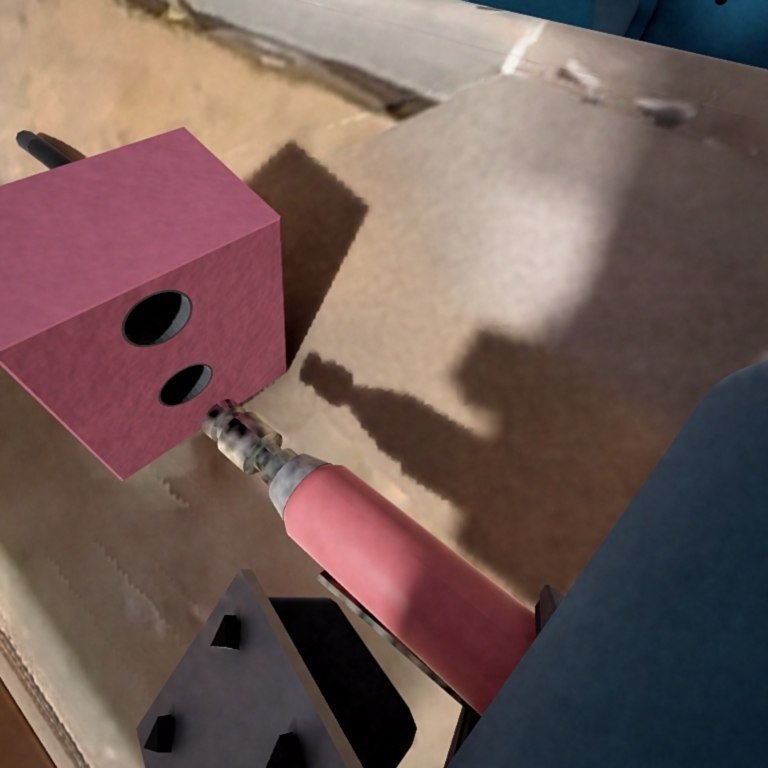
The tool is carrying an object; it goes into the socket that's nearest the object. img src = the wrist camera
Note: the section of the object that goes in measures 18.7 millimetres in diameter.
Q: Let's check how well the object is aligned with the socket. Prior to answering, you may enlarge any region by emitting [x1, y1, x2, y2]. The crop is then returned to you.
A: [70, 300, 350, 580]
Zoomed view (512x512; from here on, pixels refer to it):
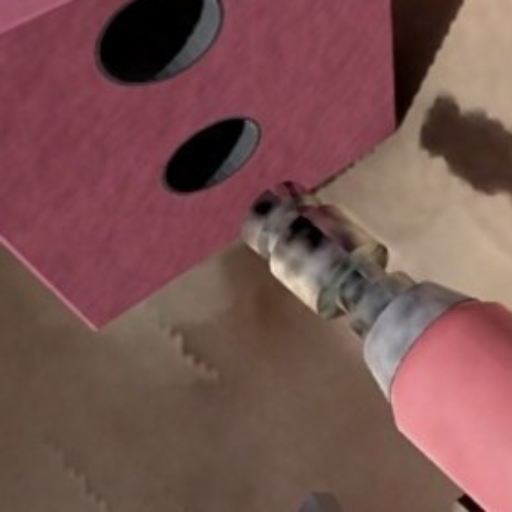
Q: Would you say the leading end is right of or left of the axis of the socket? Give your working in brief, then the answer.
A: Leading end at (271, 210), socket at (213, 156)
Gap along the axis ≈ 17.2 mm
Pushed straight in, it lands at (221, 151)
Its miss has a component of 9.0 px right
Scale that way ≈ 5.27 px/mm
Offset = 9.0 / 5.27 = 1.7 mm
Final answer: Right
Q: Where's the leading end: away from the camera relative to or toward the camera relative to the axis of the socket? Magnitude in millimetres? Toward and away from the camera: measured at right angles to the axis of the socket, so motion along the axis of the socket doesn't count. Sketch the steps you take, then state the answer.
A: Leading end at (271, 210), socket at (213, 156)
Gap along the axis ≈ 17.2 mm
Pushed straight in, it lands at (221, 151)
Its miss has a component of 0.7 px away from the camera
Scale that way ≈ 2.63 px/mm
Offset = 0.7 / 2.63 = 0.3 mm
Final answer: 0.3 mm away
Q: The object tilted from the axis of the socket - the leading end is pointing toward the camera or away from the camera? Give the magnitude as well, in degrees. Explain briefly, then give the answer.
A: If it were straight, the object would be seen about 64° from end-on
It's seen about 54° from end-on
Its tail end leans 64 - 54 = 10° toward the camera, so its leading end points away from the camera
Final answer: 10 degrees away
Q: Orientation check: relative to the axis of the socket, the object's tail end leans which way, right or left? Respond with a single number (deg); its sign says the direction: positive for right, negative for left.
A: 7
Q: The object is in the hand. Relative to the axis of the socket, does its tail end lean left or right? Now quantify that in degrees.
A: 7 degrees right
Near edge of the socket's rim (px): (195, 135)
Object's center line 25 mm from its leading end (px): (357, 284)
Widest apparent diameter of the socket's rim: 106 px
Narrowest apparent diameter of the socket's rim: 52 px
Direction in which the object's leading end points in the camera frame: [-0.77, -0.51, 0.38]
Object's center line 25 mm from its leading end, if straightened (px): (350, 303)
